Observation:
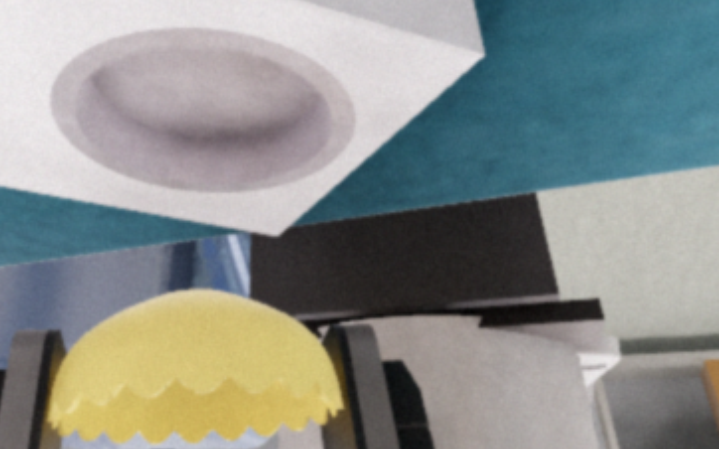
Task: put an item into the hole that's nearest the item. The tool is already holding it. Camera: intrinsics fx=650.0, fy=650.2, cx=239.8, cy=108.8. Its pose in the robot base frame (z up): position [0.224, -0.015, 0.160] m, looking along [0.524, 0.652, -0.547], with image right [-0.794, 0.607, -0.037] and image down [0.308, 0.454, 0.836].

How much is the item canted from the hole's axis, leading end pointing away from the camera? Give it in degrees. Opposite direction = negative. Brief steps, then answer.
If it were straight, the item would be seen about 74° from end-on
It's seen about 72° from end-on
Its back end leans 74 - 72 = 2° towards the camera, so its leading end points away from the camera
=> 2
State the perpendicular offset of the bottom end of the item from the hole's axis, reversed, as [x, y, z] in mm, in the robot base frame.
[-7.6, -9.6, 0.0]
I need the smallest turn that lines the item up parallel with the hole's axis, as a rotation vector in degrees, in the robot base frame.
[3, 5, 0]
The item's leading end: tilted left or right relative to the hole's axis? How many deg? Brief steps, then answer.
Leading end at [194, 303]
20 mm back along its center line: [197, 424]
If it were straight, that would be at [185, 424]
The difference has a component of 12.1 px right
At about 6.06 px/mm, that's 12.1 / 6.06 = 2.0 mm
Its back end leans asin(2.0 / 20) = 6° that way, so its leading end points left
=> Left, 6°
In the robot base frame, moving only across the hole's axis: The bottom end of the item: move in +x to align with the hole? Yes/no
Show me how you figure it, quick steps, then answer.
Move right ≈ -0.8 mm, along [-0.74, 0.67, 0.00]
Move away from the camera ≈ -12.2 mm, along [0.67, 0.74, 0.00]
x: -0.8 × -0.74 + -12.2 × 0.67 = -7.6 mm
=> No
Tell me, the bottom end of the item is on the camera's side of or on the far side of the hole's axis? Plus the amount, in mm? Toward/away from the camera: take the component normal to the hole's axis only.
Far side, 12.2 mm
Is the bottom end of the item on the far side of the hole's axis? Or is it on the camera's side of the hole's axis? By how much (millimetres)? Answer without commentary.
Far side, 12.2 mm
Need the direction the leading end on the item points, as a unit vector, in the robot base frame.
[0.09, -0.05, -0.99]
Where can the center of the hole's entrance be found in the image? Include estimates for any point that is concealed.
[203, 126]
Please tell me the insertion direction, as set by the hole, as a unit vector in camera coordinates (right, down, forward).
[0.04, -0.84, 0.55]
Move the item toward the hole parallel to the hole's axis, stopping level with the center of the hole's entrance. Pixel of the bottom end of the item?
[205, 157]
